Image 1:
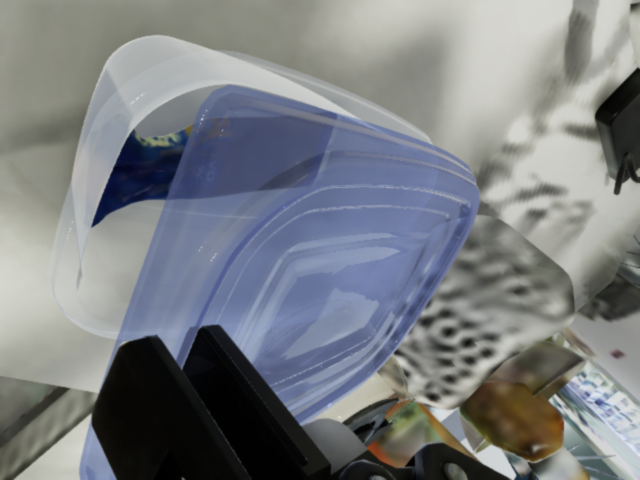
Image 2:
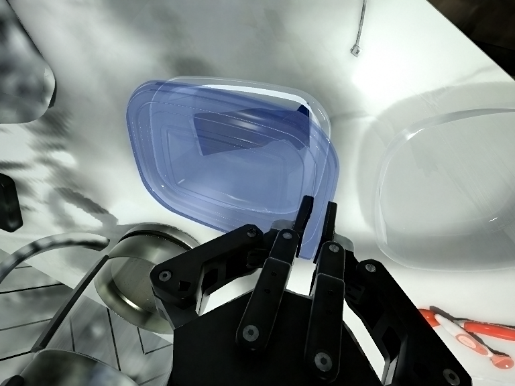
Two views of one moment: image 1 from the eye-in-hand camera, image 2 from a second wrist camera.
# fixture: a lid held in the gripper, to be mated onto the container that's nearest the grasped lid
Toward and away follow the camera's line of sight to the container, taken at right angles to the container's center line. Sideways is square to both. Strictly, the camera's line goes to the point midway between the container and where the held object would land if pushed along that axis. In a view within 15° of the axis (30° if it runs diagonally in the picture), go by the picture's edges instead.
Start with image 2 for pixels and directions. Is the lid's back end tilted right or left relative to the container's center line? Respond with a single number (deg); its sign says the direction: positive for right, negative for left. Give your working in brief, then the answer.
Leading end at (222, 172)
10 mm back along its center line: (216, 179)
If it were straight, that would be at (218, 178)
The difference has a component of 2.7 px left
At about 1.35 px/mm, that's 2.7 / 1.35 = 2.0 mm
Its back end leans asin(2.0 / 10) = 12° that way, so its leading end points right
Final answer: -12
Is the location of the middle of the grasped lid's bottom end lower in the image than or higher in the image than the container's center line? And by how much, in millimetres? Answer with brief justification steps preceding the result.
Leading end at (222, 172), container at (234, 152)
Gap along the axis ≈ 38.4 mm
Pushed straight on, it lands at (235, 153)
Its miss has a component of 0.2 px down in the image
Scale that way ≈ 1.08 px/mm
Offset = 0.2 / 1.08 = 0.2 mm
Final answer: lower, 0.2 mm
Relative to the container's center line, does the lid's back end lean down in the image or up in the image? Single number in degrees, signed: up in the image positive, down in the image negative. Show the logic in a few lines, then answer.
Leading end at (222, 172)
10 mm back along its center line: (216, 179)
If it were straight, that would be at (218, 178)
The difference has a component of 1.4 px down in the image
At about 1.24 px/mm, that's 1.4 / 1.24 = 1.1 mm
Its back end leans asin(1.1 / 10) = 6° that way, so its leading end points up in the image
Final answer: -6
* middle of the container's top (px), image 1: (286, 235)
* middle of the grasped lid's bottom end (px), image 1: (336, 305)
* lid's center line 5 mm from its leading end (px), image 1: (346, 314)
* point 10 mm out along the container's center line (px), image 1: (298, 252)
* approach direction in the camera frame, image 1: [-0.51, -0.64, 0.57]
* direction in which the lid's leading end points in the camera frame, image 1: [-0.70, -0.53, 0.48]
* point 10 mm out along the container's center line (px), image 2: (231, 157)
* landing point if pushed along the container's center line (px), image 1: (284, 235)
